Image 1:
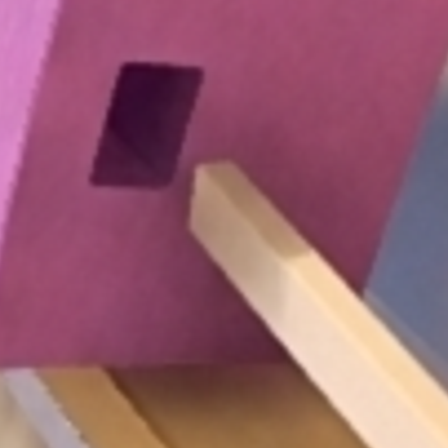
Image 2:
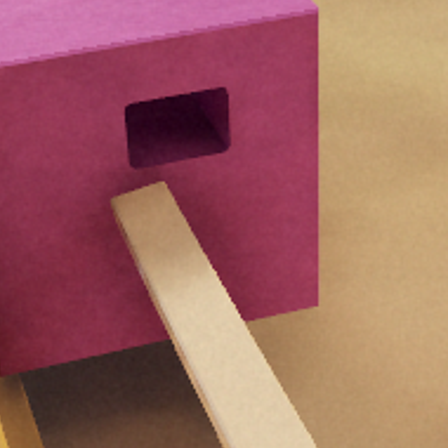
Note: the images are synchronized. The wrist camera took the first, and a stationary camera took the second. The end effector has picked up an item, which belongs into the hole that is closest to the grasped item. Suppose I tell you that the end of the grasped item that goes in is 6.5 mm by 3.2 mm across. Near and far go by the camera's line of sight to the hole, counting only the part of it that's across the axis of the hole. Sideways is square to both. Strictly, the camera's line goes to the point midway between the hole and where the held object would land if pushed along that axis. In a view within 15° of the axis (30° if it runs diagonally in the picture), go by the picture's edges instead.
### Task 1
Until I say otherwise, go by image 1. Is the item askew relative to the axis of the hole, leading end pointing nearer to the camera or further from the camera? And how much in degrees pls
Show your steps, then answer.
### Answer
Leading end at (210, 195)
30 mm back along its center line: (368, 360)
If it were straight, that would be at (384, 367)
The difference has a component of 15.3 px nearer to the camera
At about 10.43 px/mm, that's 15.3 / 10.43 = 1.5 mm
Its rear end leans asin(1.5 / 30) = 3° that way, so its leading end points further from the camera
So: 3° further
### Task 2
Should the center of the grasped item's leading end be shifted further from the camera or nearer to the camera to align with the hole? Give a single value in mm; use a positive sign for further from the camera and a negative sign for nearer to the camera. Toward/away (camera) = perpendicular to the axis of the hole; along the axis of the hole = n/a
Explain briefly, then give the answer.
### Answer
Image 1: leading end at (210, 195), hole at (146, 126)
Image 2: leading end at (140, 202), hole at (178, 128)
Let g be the gap along the axis, d the offset away from image 1's camera, and s the offset to the right in image 1
s ≈ -0.3 mm
In image 1 it looks 7.9 mm out along the axis: 0.53 g + 0.85 d = 7.9
In image 2 it looks -7.2 mm across the axis (right is positive): -0.87 d + 0.5 s = -7.2
Solving: g = 1.9 mm, d = 8.1 mm
So: -8.1
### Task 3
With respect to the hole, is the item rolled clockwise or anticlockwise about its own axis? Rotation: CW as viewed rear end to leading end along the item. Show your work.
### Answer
Across its leading end, its midline runs from (192, 197) to (228, 193)
Matched to the hole, that would run from (192, 194) to (228, 196)
So it's rolled about 9° anticlockwise
So: anticlockwise
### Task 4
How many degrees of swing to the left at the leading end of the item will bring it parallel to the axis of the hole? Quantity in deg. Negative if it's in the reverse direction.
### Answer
1
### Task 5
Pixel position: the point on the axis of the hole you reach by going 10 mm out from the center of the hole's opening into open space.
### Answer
(195, 174)
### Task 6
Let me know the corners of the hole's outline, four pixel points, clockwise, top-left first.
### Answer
(121, 60), (206, 66), (170, 189), (86, 187)
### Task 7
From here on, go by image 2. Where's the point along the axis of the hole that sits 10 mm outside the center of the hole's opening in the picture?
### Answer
(207, 175)
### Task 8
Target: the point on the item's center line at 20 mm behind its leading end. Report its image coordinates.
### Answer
(200, 301)
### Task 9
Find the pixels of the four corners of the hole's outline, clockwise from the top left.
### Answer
(123, 104), (228, 85), (230, 151), (129, 170)
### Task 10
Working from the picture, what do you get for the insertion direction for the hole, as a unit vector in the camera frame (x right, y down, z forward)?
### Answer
[-0.30, -0.54, 0.78]
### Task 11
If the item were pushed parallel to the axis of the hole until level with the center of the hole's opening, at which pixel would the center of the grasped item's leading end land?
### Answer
(135, 193)
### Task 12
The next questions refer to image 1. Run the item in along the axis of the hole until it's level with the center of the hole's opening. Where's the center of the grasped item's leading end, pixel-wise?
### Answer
(201, 186)
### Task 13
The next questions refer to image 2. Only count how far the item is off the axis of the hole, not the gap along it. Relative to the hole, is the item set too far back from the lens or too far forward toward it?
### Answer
Too far back from the lens, 4.1 mm.
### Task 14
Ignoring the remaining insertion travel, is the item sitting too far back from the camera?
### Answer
Yes.
